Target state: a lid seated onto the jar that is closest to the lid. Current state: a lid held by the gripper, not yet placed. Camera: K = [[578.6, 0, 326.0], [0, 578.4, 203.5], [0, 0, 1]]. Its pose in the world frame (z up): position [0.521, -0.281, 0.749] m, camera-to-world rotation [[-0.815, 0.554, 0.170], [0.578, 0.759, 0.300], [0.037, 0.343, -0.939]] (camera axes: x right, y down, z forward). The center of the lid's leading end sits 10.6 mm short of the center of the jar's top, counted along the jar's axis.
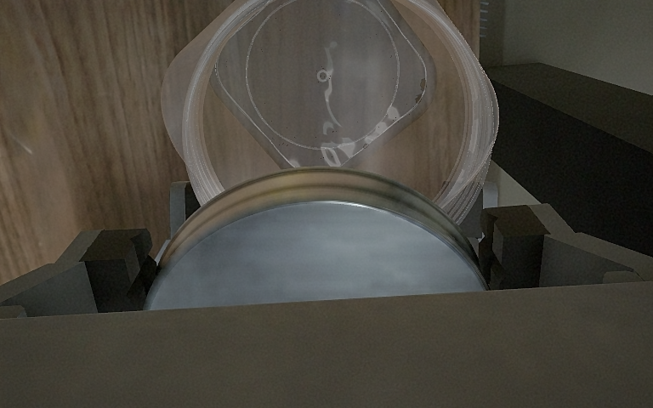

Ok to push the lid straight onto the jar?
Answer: Not yet. Swing the lid's tail end 5.1° closer to the camera, pivoting on its leading end. Move the lid 9 mm right and 42 mm closer to the camera. Then slide it straight on.
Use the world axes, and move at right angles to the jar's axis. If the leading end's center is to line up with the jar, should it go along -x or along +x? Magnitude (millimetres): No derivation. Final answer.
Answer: 29 mm -x
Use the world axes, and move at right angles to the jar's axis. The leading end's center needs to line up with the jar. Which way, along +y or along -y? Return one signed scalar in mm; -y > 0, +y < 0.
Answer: +32
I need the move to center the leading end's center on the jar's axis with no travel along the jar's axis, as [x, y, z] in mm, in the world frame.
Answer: [-28.7, -31.6, 0.0]
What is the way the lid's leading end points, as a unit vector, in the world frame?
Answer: [-0.06, -0.07, -1.00]
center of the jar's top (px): (339, 145)
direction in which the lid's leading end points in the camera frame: [-0.02, -0.43, 0.90]
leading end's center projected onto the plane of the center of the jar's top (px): (318, 299)
